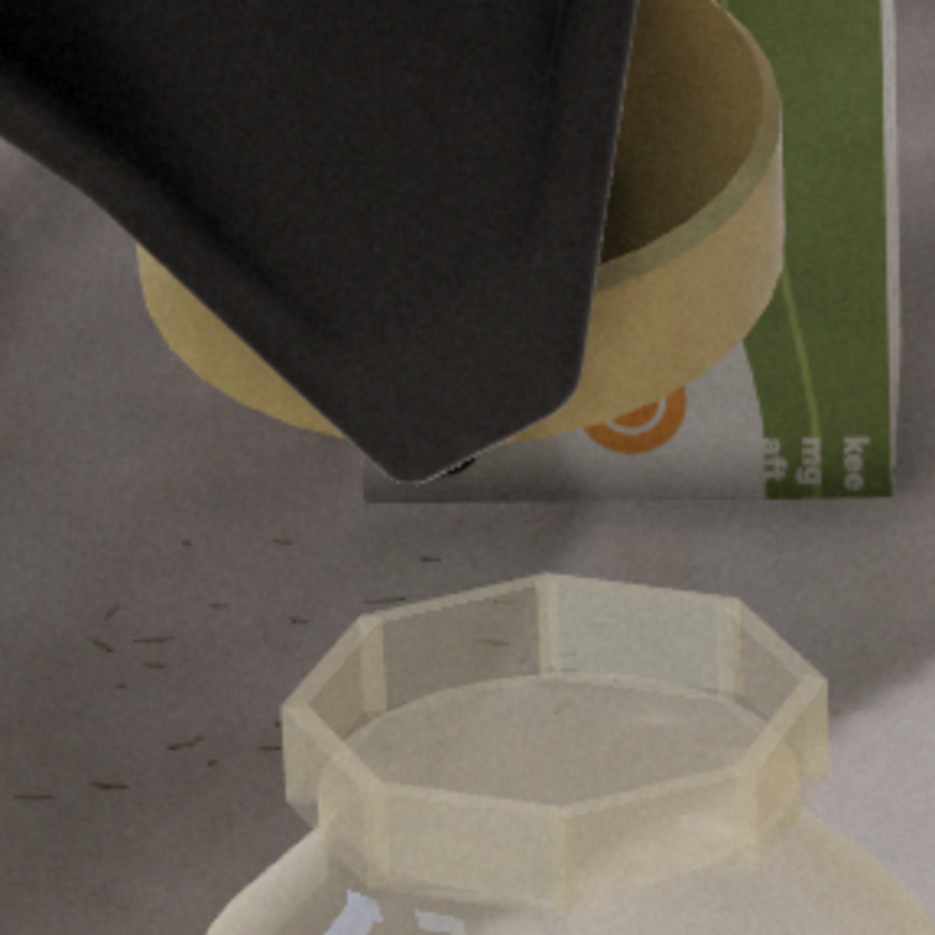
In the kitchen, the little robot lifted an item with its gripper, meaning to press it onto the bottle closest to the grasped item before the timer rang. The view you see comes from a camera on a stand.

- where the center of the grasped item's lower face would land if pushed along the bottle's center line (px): (479, 638)
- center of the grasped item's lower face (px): (461, 249)
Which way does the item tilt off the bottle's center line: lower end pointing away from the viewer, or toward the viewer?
away
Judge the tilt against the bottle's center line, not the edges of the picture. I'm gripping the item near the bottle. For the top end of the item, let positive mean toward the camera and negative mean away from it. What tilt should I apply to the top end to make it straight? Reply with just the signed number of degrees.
-12.3
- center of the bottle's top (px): (554, 693)
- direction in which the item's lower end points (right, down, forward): [0.05, 0.74, 0.67]
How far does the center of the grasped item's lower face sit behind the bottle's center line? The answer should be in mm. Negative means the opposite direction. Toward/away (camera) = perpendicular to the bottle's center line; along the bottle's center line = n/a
+7.5
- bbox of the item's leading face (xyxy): [142, 62, 783, 446]
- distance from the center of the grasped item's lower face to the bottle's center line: 8.6 mm
